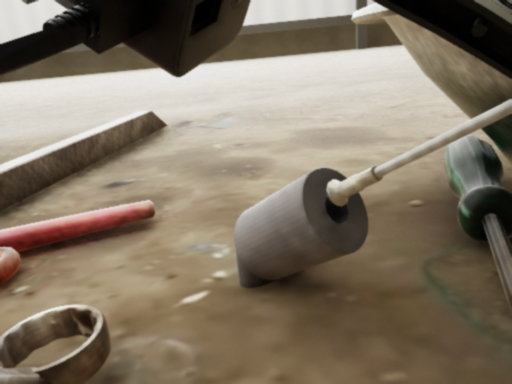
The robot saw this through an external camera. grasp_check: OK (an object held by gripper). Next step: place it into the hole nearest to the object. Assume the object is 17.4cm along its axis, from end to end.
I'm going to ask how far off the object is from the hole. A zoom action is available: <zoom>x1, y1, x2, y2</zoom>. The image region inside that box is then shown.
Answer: <zoom>300, 150, 420, 270</zoom>
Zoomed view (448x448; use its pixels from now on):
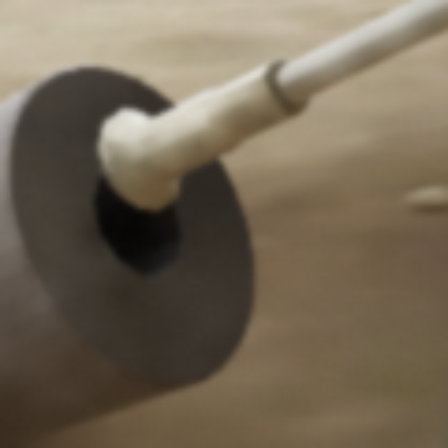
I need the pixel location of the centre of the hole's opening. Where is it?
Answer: [138, 219]
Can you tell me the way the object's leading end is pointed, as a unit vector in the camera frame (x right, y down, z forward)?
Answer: [-0.58, 0.36, 0.73]
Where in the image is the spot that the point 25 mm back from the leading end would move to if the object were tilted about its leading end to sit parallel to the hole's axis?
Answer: [353, 51]
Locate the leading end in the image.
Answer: [124, 167]
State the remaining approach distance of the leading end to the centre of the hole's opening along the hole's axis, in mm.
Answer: 1.7 mm
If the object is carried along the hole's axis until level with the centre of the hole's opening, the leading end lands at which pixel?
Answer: [111, 174]
